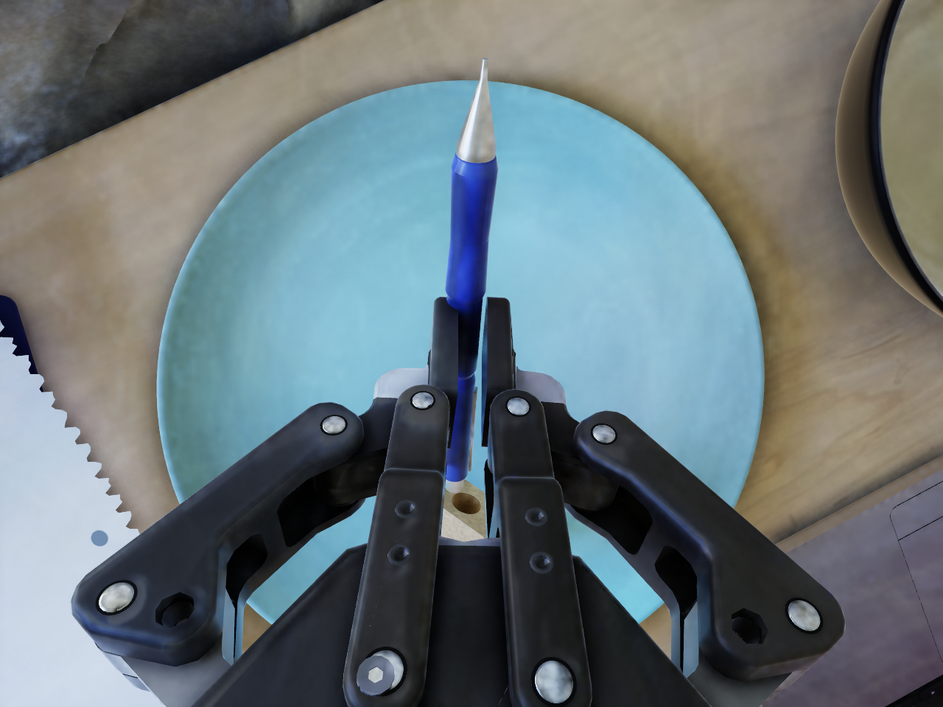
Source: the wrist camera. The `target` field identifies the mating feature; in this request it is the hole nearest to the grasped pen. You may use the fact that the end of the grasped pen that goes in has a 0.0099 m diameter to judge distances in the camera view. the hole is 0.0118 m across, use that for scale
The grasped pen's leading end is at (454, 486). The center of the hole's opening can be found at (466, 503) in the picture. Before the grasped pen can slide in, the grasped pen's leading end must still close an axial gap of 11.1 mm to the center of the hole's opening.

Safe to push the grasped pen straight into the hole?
Not yet. Swing the grasped pen's rear end 9° to the right and 18° away from the viewer, pivoting on its leading end. Move the grasped pen 6.4 mm to the right and 7.6 mm away from the viewer. Then slide it straight in.
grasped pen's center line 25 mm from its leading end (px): (456, 441)
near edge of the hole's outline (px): (463, 512)
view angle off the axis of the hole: 52°
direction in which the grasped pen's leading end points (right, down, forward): [-0.06, 0.75, 0.66]
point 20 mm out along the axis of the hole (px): (481, 462)
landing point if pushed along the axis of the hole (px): (445, 509)
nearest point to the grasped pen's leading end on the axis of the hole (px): (474, 480)
